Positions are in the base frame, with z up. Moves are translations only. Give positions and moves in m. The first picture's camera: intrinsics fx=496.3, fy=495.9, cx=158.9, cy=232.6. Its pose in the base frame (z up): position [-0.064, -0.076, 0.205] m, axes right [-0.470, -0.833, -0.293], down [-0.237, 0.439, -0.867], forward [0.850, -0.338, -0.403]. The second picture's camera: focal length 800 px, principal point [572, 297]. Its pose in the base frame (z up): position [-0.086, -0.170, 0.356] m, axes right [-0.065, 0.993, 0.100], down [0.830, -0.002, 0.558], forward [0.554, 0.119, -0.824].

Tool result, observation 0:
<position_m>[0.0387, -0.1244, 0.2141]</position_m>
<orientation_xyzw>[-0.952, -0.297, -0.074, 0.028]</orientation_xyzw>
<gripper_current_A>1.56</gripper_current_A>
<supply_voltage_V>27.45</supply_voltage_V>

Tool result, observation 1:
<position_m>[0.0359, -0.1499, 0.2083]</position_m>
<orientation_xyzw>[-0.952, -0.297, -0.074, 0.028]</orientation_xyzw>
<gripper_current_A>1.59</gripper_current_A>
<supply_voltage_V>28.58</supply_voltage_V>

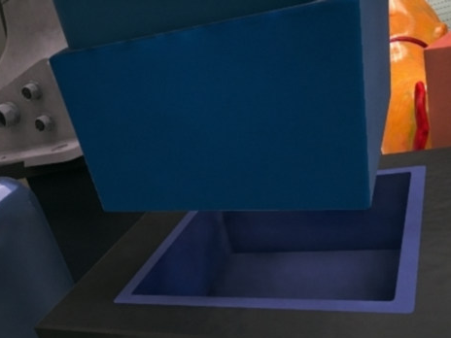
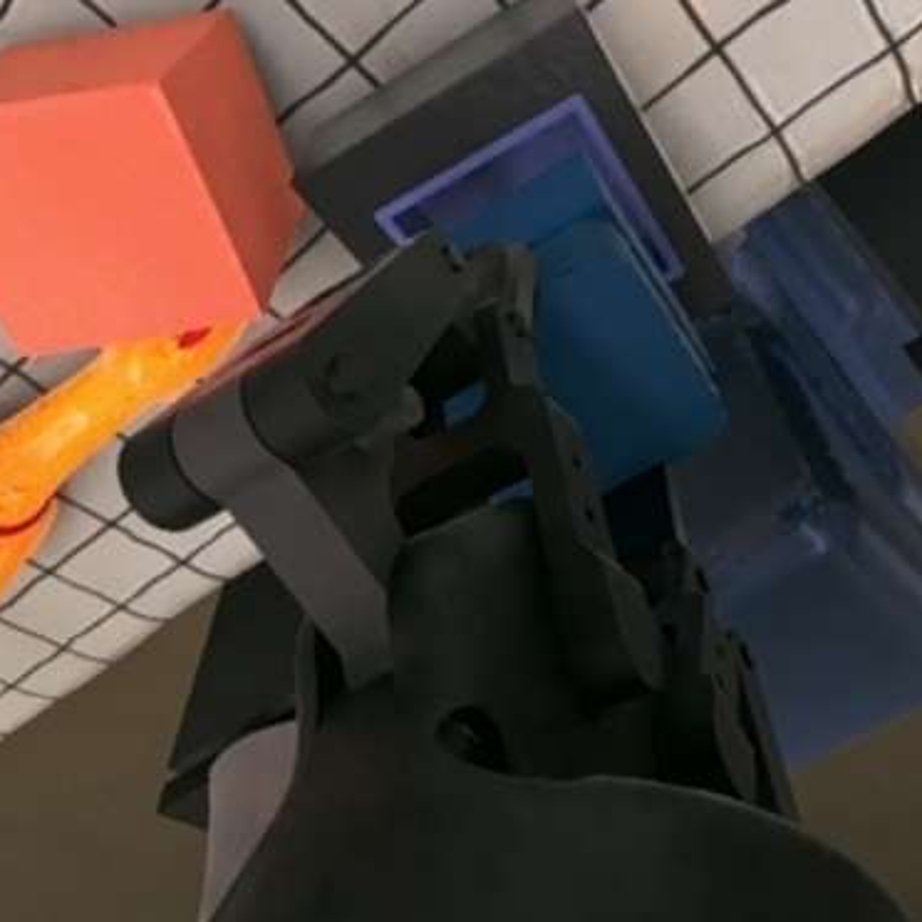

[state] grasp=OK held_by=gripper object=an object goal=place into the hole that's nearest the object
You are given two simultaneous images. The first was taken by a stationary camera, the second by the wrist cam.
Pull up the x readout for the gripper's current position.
0.0359
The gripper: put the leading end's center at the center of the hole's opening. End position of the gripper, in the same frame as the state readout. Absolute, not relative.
[0.0353, -0.1509, 0.1836]
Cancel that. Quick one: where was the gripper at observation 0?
[0.0387, -0.1244, 0.2141]
